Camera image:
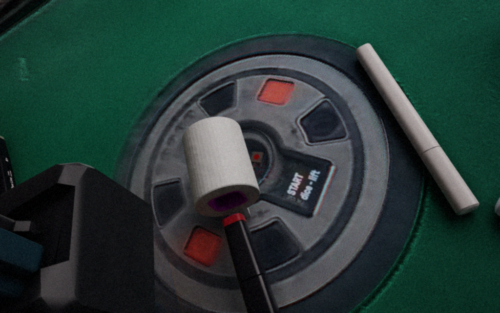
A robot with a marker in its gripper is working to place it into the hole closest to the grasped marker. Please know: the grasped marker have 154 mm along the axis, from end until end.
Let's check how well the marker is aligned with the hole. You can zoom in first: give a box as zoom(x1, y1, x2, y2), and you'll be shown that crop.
zoom(160, 163, 310, 313)
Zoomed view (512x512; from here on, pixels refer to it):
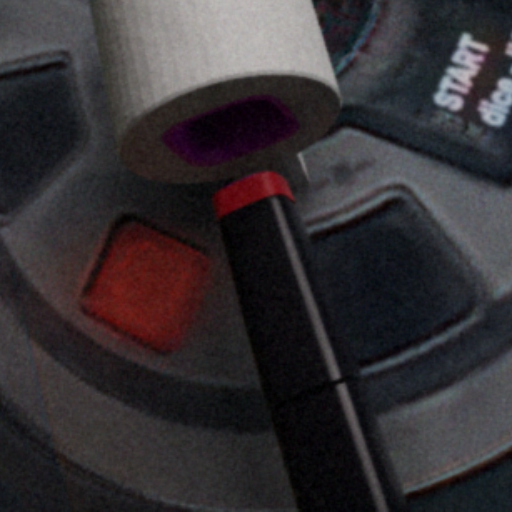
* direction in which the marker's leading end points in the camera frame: [-0.32, -0.83, 0.45]
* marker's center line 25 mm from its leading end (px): (293,324)
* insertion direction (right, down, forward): [-0.25, -0.82, 0.52]
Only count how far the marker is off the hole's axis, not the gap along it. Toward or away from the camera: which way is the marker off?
Away from the camera
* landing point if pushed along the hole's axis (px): (239,151)
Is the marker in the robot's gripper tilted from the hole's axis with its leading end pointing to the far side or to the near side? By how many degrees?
4 degrees to the near side
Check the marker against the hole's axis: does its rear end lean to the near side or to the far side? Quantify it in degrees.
4 degrees to the far side
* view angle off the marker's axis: 72 degrees
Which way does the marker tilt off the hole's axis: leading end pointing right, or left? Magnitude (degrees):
4 degrees left
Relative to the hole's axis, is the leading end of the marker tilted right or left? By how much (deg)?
4 degrees left
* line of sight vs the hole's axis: 65 degrees
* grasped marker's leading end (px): (248,186)
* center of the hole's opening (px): (232,132)
